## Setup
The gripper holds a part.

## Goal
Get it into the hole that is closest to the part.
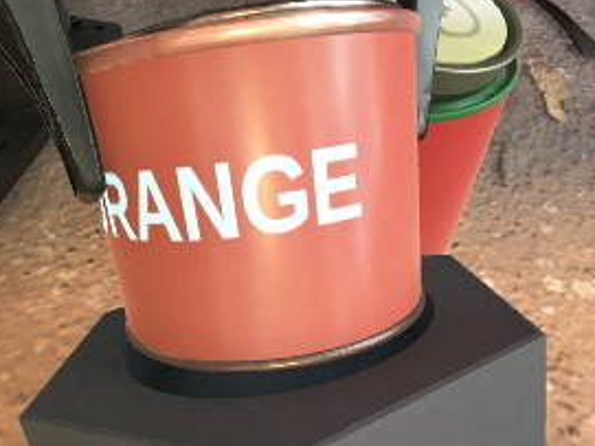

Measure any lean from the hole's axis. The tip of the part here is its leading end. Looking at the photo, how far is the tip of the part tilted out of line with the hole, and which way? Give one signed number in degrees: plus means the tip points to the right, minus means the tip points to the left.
-3.3°
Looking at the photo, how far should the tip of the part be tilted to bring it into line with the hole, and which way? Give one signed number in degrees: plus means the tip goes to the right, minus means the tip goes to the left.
3.3°
